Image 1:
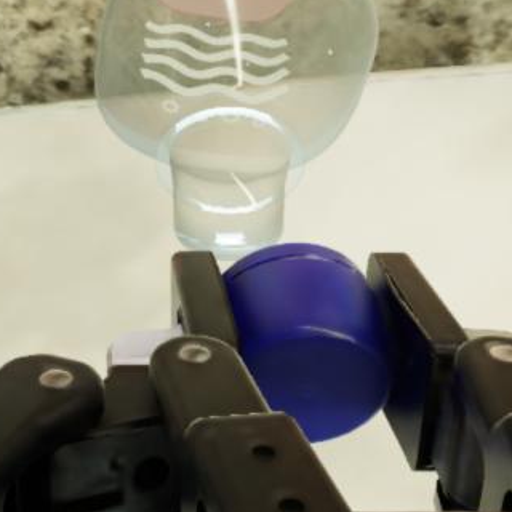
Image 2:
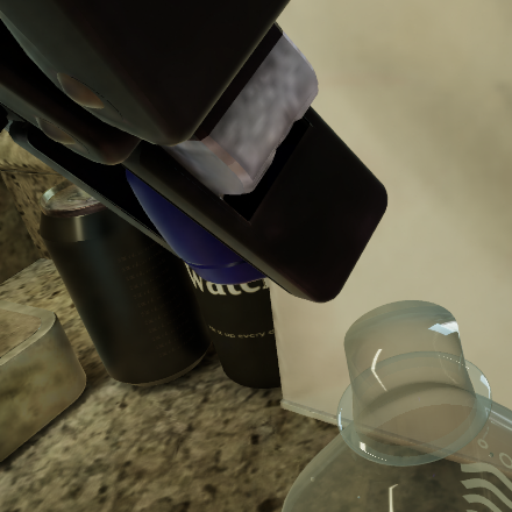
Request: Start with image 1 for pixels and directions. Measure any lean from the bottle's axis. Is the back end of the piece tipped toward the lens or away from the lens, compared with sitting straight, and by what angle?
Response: Toward the lens, 12.0°
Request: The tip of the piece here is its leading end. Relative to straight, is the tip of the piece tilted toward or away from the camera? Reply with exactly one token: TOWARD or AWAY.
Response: AWAY
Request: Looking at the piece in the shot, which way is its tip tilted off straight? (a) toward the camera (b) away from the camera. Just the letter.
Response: b
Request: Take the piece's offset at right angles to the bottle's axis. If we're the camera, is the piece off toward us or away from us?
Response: toward us
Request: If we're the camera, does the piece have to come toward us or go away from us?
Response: away from us
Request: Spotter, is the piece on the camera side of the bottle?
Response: Yes
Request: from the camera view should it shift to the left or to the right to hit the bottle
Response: to the left
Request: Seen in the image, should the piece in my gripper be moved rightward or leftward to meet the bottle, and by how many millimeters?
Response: Leftward, 11 mm
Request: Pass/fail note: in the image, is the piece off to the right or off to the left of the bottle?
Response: Off to the right
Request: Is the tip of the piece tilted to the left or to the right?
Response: The tip is tilted to the left.
